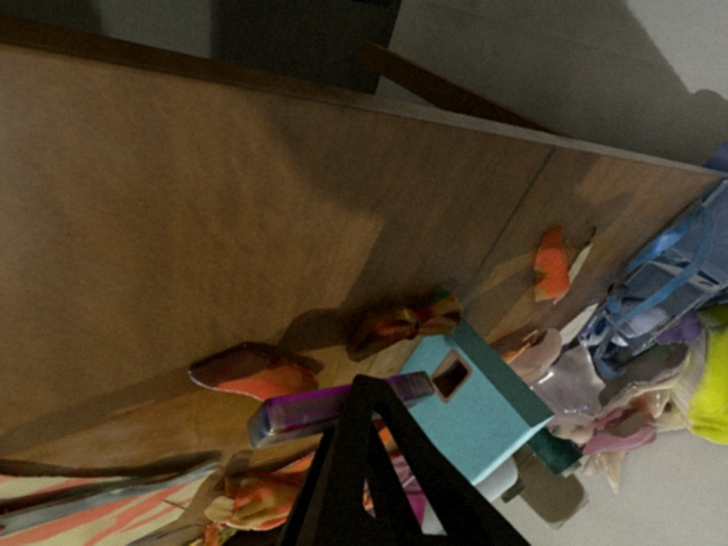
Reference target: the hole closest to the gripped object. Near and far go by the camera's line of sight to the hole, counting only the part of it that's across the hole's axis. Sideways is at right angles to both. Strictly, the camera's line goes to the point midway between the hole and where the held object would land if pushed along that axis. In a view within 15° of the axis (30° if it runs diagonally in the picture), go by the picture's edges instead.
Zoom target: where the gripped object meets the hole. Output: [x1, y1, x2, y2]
[260, 280, 510, 530]
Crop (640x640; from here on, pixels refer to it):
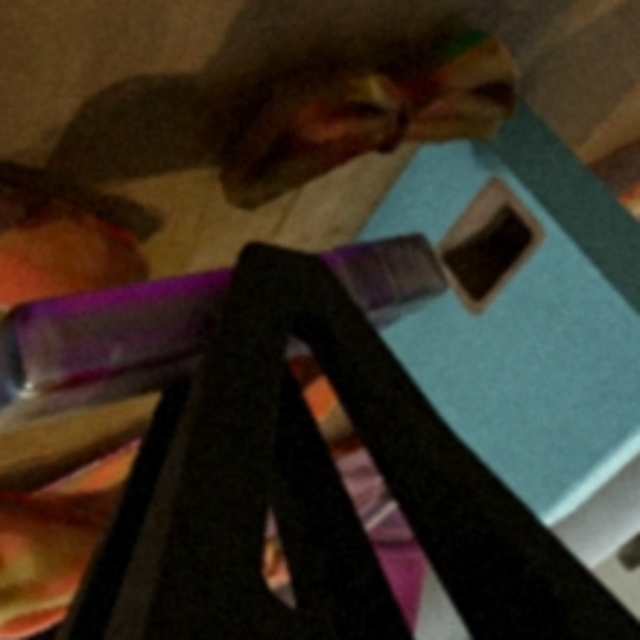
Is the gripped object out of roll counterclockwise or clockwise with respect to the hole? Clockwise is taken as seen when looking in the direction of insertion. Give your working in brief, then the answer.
Across its leading end, its midline runs from (393, 253) to (421, 312)
Matched to the hole, that would run from (390, 256) to (425, 308)
So it's rolled about 13° clockwise
Answer: Clockwise
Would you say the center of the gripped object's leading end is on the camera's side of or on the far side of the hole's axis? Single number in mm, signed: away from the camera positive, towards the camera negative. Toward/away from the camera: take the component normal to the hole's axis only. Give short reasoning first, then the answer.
Leading end at (407, 282), hole at (484, 246)
Gap along the axis ≈ 29.7 mm
Pushed straight in, it lands at (499, 256)
Its miss has a component of 10.2 px towards the camera
Scale that way ≈ 3.71 px/mm
Offset = 10.2 / 3.71 = 2.7 mm
Answer: -2.7
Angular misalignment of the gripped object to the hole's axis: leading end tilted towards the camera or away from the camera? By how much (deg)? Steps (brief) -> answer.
If it were straight, the gripped object would be seen about 43° from end-on
It's seen about 44° from end-on
Its tail end leans 44 - 43 = 1° away from the camera, so its leading end points towards the camera
Answer: 1 degree towards
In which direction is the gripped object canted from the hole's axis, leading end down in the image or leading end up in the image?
Down
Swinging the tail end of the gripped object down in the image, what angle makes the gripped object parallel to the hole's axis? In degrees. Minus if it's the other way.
2
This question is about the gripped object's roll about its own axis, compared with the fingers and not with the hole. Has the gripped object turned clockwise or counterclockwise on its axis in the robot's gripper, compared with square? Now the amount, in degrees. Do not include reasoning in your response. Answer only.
11 degrees clockwise
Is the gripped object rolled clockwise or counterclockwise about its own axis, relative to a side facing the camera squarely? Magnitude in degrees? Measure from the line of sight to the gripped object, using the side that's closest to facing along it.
16 degrees counterclockwise
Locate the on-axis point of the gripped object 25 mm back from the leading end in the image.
(309, 303)
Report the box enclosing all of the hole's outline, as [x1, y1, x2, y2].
[437, 184, 537, 307]
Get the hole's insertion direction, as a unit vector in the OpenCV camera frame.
[0.76, 0.04, 0.64]
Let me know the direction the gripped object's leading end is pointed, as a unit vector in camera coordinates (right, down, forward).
[0.78, 0.06, 0.62]
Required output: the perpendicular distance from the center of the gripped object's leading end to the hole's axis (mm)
3.9
